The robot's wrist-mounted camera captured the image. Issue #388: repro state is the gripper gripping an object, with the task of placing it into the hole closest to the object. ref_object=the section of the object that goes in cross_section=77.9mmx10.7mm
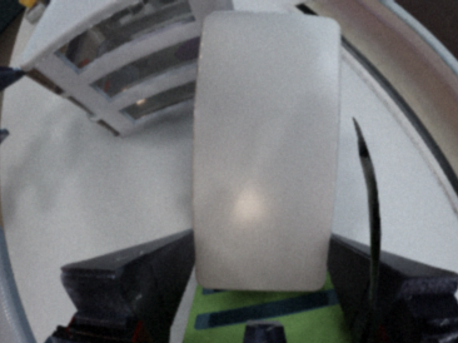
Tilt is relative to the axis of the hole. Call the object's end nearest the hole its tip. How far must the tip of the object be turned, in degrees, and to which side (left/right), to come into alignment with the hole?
16 degrees, right

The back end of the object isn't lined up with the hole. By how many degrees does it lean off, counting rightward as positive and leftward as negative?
+16°

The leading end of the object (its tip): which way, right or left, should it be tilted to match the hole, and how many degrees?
Right, 16°

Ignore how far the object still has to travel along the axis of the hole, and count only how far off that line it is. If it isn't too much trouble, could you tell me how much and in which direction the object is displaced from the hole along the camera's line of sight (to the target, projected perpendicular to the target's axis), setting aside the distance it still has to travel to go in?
3.4 mm away from the camera

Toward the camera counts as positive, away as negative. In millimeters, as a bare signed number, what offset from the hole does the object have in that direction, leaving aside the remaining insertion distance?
-3.4

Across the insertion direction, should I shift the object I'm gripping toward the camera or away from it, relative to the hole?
I should shift it toward the camera.

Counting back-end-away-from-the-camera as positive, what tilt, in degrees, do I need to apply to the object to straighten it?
-9 degrees

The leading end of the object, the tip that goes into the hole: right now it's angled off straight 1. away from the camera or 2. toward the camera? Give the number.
2
